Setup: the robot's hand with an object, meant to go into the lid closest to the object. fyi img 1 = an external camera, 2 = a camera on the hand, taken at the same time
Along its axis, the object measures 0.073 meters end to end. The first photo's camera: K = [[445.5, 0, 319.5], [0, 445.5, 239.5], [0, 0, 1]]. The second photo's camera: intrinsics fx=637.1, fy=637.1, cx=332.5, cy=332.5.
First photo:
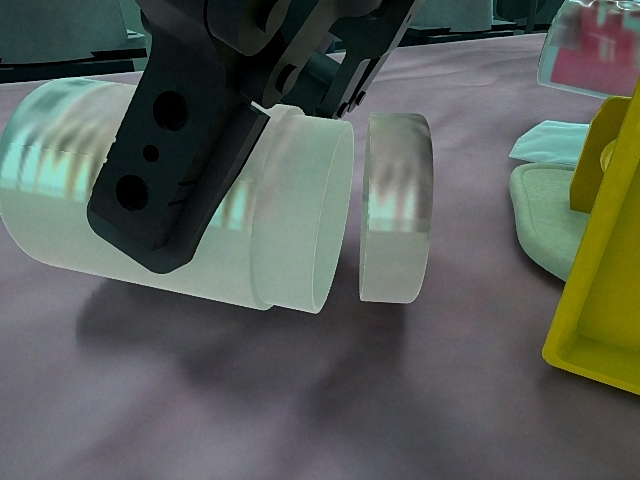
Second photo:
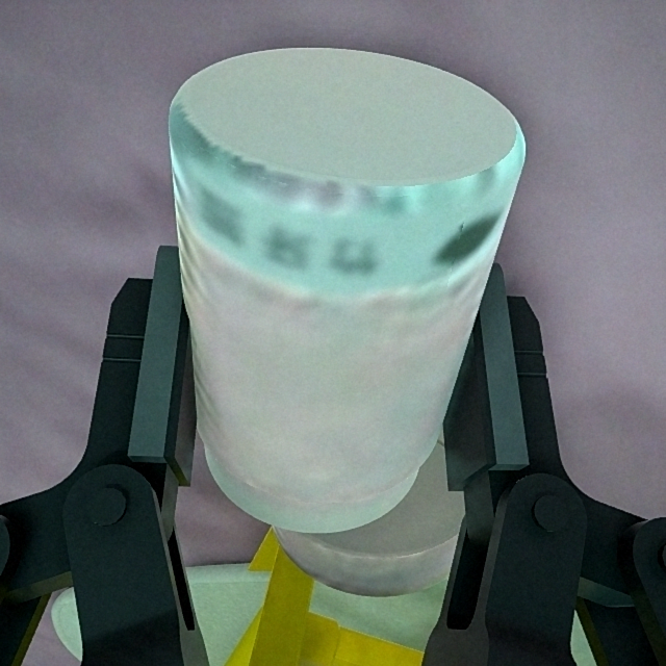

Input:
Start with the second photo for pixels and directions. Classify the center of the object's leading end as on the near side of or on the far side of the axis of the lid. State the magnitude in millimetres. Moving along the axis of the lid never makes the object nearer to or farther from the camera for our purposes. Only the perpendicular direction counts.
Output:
0.8 mm to the far side
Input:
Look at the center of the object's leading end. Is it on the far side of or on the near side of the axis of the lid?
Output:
Far side
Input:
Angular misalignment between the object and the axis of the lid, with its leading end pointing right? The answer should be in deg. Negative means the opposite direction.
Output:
-8
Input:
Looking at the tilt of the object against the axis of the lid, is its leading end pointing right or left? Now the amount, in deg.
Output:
8° left
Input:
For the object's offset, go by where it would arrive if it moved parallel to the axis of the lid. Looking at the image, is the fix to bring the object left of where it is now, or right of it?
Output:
The fix is to bring it right.
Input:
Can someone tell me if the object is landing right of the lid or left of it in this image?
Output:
It's landing left of it.
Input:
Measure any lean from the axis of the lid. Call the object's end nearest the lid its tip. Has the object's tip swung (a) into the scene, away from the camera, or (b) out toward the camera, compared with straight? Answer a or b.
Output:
a
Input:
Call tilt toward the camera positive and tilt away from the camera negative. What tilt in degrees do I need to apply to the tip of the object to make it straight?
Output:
+6°
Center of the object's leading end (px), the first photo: (335, 219)
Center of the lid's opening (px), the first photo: (364, 208)
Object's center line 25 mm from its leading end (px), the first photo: (239, 202)
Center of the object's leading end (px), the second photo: (314, 436)
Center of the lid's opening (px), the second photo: (376, 460)
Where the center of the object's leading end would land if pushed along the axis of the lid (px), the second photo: (316, 460)
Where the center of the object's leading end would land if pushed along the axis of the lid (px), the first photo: (365, 220)
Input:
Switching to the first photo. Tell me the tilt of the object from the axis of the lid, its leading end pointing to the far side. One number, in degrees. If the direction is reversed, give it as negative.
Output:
-6
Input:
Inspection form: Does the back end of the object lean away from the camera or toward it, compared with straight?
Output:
The back end leans 6° away from the camera.
